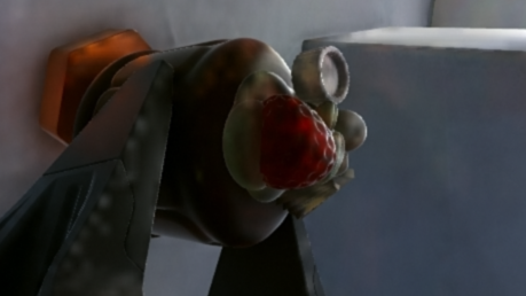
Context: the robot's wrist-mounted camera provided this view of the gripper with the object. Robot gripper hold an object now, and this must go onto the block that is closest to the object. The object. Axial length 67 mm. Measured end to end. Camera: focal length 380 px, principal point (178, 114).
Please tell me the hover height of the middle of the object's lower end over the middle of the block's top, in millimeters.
14
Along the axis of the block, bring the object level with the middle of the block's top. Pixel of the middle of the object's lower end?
(131, 132)
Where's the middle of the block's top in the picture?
(121, 101)
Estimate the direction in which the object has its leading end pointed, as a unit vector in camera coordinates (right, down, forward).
[-0.69, 0.06, 0.72]
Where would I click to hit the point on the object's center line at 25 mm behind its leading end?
(209, 140)
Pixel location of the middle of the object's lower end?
(155, 141)
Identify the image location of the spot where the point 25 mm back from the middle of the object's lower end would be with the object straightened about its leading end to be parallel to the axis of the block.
(207, 161)
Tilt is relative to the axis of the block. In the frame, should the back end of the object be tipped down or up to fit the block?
down
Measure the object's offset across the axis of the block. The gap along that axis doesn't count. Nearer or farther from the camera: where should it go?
nearer
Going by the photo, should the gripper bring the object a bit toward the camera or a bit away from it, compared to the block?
A bit toward the camera, 9 mm.
